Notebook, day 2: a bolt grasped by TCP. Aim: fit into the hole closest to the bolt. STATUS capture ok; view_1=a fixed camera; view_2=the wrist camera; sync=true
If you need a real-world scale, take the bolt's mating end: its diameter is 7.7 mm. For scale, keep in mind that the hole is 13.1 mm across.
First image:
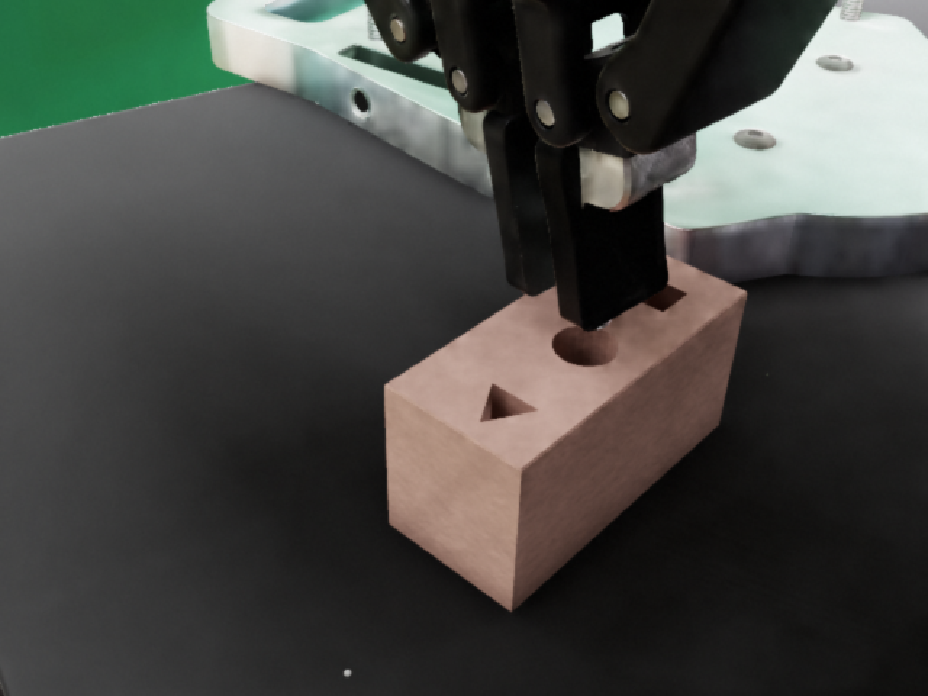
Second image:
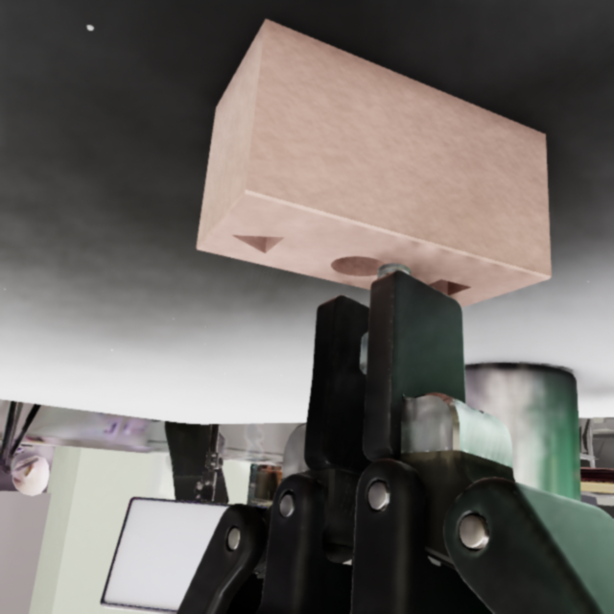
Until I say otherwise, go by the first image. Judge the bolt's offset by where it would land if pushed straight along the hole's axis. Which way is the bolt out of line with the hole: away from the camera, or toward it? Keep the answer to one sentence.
It is out of line away from the camera.

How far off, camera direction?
8 mm too far from the camera.

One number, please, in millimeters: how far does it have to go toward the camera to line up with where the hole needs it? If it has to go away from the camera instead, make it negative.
+8 mm

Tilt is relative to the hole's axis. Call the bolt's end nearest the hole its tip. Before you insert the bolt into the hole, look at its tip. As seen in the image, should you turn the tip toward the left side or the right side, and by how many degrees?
The left side, 9.6 degrees

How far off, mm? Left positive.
-1 mm

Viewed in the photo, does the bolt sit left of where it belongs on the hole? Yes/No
No

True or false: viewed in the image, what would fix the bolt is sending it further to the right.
False
